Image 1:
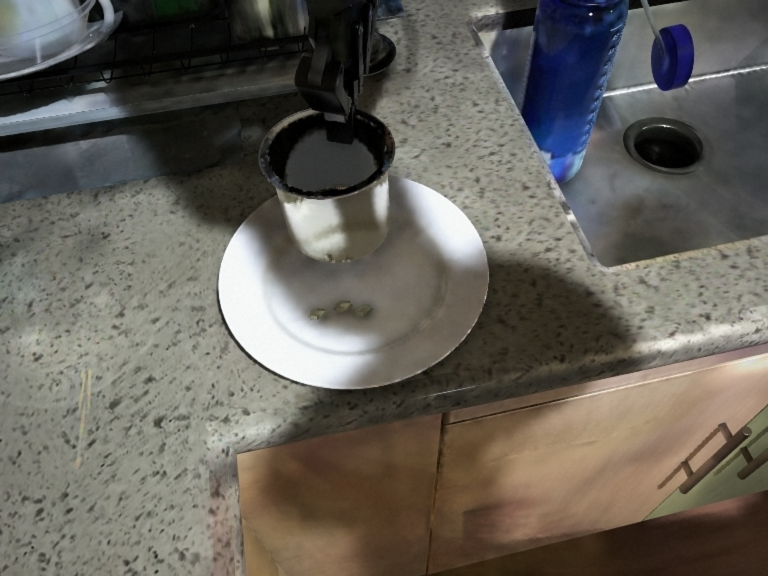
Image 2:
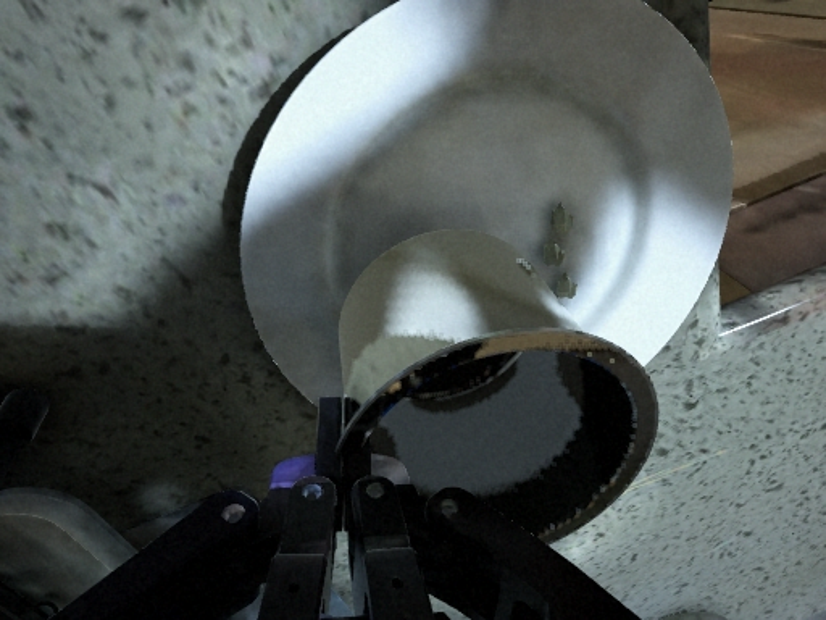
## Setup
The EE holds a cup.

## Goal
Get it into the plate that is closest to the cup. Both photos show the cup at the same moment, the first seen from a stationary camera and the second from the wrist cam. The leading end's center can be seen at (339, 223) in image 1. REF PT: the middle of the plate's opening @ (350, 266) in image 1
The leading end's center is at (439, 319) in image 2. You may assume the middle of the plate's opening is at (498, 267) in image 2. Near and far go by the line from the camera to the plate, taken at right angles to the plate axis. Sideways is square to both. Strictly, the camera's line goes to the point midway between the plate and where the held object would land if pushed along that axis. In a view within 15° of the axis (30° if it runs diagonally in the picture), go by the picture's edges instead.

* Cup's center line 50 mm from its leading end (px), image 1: (332, 180)
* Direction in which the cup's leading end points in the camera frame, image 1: [0.05, 0.58, 0.81]
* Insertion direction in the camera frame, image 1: [0.02, 0.58, 0.81]
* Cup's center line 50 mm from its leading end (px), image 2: (473, 396)
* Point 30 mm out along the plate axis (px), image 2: (522, 300)
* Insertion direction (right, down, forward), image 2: [-0.19, -0.50, 0.84]
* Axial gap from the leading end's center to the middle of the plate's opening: 17.2 mm
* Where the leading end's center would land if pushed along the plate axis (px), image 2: (431, 299)
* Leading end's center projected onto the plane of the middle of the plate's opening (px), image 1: (341, 237)
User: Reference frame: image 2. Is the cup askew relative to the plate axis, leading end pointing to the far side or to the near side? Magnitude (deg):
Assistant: Near side, 1°
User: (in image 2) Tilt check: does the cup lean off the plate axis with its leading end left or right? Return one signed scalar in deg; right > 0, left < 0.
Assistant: 1
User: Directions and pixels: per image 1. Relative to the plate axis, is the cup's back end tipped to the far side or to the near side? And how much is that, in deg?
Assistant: 0°
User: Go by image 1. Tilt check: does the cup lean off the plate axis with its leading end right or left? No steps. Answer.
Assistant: Right
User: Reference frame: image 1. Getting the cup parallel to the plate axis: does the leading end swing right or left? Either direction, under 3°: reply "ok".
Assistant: ok
